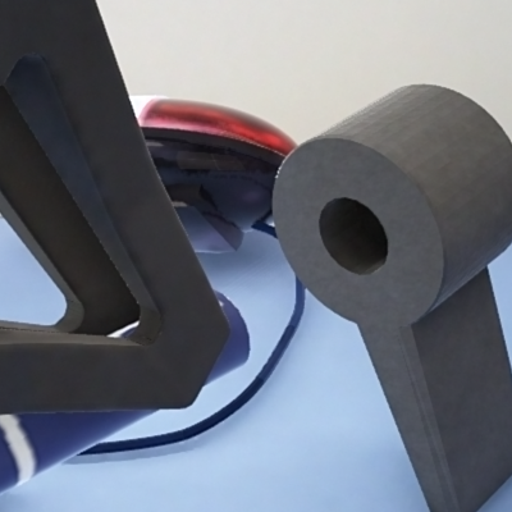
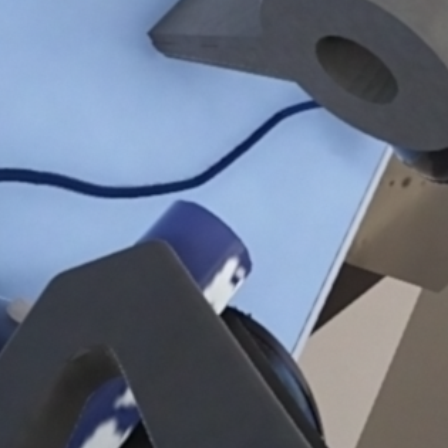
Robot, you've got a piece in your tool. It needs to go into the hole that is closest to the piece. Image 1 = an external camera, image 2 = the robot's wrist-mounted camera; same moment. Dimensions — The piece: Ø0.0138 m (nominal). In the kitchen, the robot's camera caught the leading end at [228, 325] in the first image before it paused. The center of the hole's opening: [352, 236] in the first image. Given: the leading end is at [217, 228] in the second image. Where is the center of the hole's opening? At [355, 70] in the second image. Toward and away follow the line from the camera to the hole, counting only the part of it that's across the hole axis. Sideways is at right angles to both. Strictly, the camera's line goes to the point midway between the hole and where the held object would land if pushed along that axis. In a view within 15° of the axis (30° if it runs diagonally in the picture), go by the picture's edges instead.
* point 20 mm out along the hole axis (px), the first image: [281, 285]
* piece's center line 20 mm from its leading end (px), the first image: [130, 374]
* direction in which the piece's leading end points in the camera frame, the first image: [0.78, -0.39, 0.48]
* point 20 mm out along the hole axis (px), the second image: [282, 169]
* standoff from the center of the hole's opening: 32.2 mm
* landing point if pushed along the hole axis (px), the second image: [344, 61]
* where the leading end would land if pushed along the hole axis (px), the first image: [347, 243]
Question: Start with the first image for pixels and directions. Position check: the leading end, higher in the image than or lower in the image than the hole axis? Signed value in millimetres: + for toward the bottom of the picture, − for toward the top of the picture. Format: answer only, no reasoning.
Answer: +0.4
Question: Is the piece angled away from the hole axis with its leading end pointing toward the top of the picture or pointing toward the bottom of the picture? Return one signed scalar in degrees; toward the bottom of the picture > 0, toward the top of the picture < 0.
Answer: +7
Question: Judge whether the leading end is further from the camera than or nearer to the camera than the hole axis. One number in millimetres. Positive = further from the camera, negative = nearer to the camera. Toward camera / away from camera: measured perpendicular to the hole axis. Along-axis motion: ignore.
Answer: +2.2
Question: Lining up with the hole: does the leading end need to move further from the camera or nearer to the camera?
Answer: nearer
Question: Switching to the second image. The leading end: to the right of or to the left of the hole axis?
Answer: left
